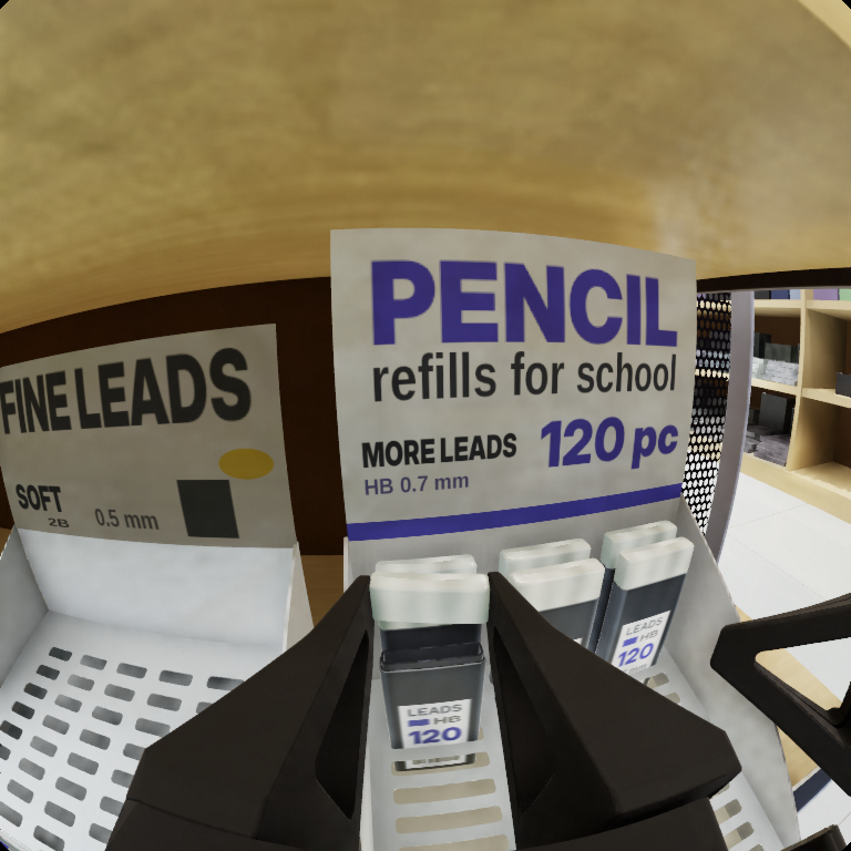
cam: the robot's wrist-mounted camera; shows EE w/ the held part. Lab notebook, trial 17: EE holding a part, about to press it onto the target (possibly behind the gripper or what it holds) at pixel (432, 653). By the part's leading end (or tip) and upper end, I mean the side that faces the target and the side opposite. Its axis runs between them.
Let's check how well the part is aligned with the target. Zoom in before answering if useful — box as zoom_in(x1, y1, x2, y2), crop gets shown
zoom_in(340, 550, 540, 750)
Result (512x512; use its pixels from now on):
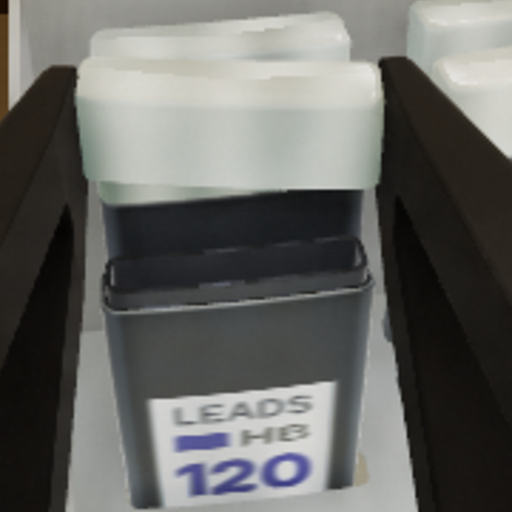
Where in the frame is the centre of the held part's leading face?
(230, 165)
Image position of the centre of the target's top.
(236, 265)
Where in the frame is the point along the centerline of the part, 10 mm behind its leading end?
(227, 94)
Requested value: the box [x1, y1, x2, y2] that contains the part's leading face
[77, 135, 380, 191]
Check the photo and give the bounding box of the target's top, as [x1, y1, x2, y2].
[105, 234, 364, 294]
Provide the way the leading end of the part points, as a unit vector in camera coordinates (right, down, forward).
[0.03, 0.97, 0.25]
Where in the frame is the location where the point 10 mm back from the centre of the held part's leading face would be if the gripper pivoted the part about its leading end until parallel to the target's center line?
(229, 92)
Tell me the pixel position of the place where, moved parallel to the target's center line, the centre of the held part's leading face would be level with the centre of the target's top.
(231, 266)
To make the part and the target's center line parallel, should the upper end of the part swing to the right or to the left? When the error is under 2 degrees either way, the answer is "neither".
neither
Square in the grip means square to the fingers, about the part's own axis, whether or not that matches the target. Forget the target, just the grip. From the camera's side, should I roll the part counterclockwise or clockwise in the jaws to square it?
counterclockwise
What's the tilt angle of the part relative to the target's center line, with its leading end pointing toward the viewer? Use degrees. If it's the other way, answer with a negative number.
-2
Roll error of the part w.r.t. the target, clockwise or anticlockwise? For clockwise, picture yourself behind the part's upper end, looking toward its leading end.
clockwise
